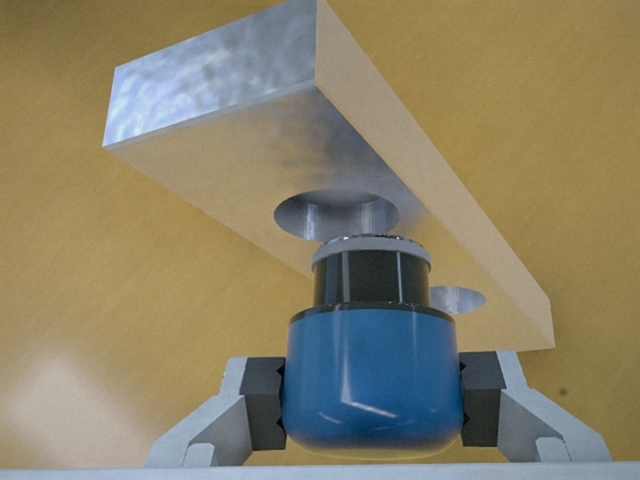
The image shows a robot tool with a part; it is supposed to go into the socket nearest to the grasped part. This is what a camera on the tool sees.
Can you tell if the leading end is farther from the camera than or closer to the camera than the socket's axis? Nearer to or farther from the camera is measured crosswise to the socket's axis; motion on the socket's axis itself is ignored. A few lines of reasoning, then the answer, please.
Leading end at [370, 253], socket at [336, 218]
Gap along the axis ≈ 6.2 mm
Pushed straight in, it lands at [370, 232]
Its miss has a component of 14.1 px farther from the camera
Scale that way ≈ 1.58 px/mm
Offset = 14.1 / 1.58 = 8.9 mm
Answer: Farther
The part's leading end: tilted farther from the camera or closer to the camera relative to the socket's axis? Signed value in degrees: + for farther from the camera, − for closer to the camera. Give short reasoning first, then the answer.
If it were straight, the part would be seen about 68° from end-on
It's seen about 69° from end-on
Its rear end leans 69 - 68 = 1° farther from the camera, so its leading end points closer to the camera
Answer: -1
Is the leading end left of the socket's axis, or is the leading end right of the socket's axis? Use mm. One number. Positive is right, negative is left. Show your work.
Leading end at [370, 253], socket at [336, 218]
Gap along the axis ≈ 6.2 mm
Pushed straight in, it lands at [370, 232]
Its miss has a component of 33.9 px right
Scale that way ≈ 3.78 px/mm
Offset = 33.9 / 3.78 = 9.0 mm
Answer: 9.0
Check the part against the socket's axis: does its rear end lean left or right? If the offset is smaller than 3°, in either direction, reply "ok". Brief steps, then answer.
Leading end at [370, 253]
50 mm back along its center line: [372, 448]
If it were straight, that would be at [373, 447]
The difference has a component of 0.9 px left
At about 4.2 px/mm, that's 0.9 / 4.2 = 0.2 mm
Its rear end leans asin(0.2 / 50) = 0° that way
Answer: ok
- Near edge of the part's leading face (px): [372, 232]
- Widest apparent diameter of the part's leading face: 111 px
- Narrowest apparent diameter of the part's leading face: 40 px
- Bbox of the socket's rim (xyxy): [273, 188, 399, 242]
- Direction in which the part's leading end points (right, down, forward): [0.02, -0.93, 0.38]
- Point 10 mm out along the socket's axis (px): [336, 253]
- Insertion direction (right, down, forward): [0.02, -0.92, 0.40]
